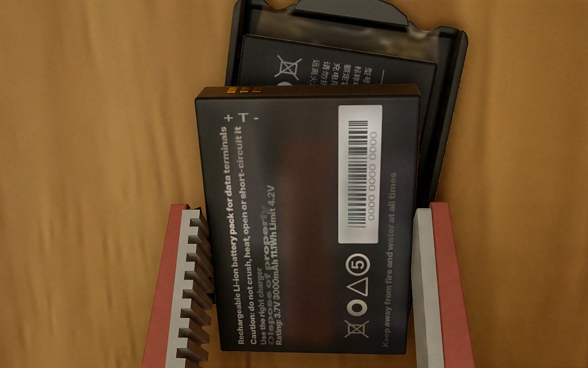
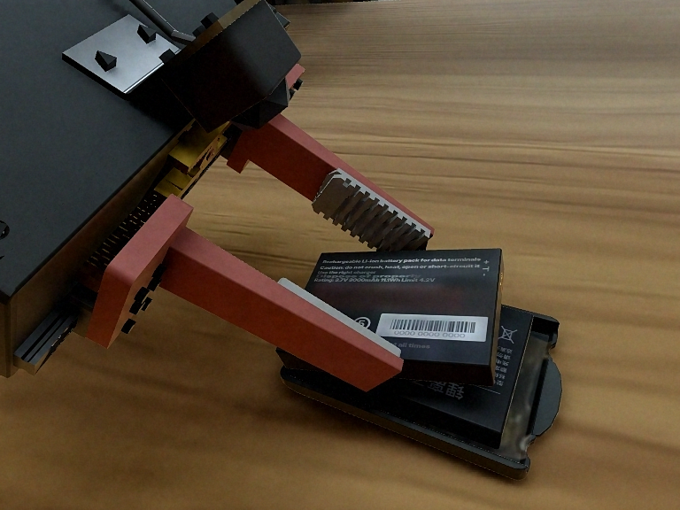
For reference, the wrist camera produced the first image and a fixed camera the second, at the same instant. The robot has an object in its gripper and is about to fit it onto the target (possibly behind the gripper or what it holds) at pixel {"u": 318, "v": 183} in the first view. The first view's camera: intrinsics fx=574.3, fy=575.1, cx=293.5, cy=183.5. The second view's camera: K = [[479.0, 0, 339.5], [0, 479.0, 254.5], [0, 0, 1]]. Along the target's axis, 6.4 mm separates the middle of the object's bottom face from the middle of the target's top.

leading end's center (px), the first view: (311, 218)
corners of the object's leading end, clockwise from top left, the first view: (203, 85), (416, 82), (402, 330), (226, 327)
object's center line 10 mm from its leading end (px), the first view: (309, 238)
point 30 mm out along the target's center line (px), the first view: (313, 217)
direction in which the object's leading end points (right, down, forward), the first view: [0.07, -0.41, 0.91]
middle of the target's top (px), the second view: (417, 337)
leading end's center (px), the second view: (396, 318)
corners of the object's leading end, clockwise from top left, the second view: (329, 270), (504, 268), (494, 388), (285, 369)
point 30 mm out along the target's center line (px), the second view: (415, 277)
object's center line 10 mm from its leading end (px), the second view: (389, 299)
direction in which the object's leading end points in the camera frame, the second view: [0.30, 0.74, 0.61]
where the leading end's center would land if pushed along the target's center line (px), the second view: (397, 330)
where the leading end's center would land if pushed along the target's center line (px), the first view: (312, 211)

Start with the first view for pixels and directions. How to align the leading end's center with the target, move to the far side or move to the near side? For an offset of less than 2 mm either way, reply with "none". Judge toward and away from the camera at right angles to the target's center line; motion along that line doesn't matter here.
near side

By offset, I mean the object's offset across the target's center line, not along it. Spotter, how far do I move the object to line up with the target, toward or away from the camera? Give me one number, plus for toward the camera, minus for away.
+7.8 mm

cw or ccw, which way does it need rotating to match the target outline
cw

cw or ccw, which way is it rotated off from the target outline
ccw

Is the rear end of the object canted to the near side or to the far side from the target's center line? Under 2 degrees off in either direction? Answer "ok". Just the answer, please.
far side

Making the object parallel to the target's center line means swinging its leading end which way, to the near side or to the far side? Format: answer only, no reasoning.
far side

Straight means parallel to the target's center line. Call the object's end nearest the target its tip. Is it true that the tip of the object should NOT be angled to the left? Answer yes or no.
yes
